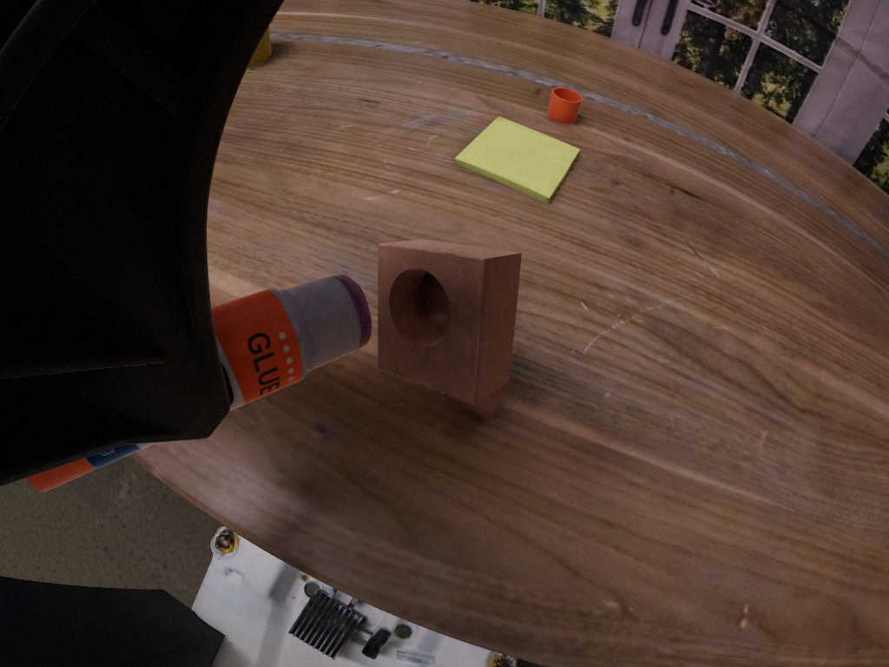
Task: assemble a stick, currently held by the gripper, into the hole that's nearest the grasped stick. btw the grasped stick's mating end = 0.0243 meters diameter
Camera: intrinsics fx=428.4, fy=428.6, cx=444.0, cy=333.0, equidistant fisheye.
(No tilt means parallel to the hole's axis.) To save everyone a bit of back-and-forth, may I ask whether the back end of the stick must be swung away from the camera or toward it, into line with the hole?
Toward

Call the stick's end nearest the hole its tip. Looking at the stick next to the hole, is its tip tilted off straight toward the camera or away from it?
Its tip is tilted off toward the camera.

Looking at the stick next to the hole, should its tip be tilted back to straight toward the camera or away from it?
Its tip should be tilted back away from the camera.

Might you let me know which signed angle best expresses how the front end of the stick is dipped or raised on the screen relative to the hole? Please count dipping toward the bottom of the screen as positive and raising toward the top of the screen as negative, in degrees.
-4.2°

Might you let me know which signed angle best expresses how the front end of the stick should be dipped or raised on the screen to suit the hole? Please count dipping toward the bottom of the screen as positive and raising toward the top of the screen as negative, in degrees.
+4.2°

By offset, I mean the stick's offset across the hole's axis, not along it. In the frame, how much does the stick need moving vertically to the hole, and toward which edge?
5.2 mm, toward the bottom edge

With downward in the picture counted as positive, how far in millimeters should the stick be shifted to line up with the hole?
+5.2 mm

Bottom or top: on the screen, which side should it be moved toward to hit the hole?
bottom

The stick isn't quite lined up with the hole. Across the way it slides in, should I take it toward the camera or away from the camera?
toward

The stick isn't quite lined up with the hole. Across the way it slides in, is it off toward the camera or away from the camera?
away

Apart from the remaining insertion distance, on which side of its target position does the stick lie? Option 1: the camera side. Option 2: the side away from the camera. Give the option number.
2
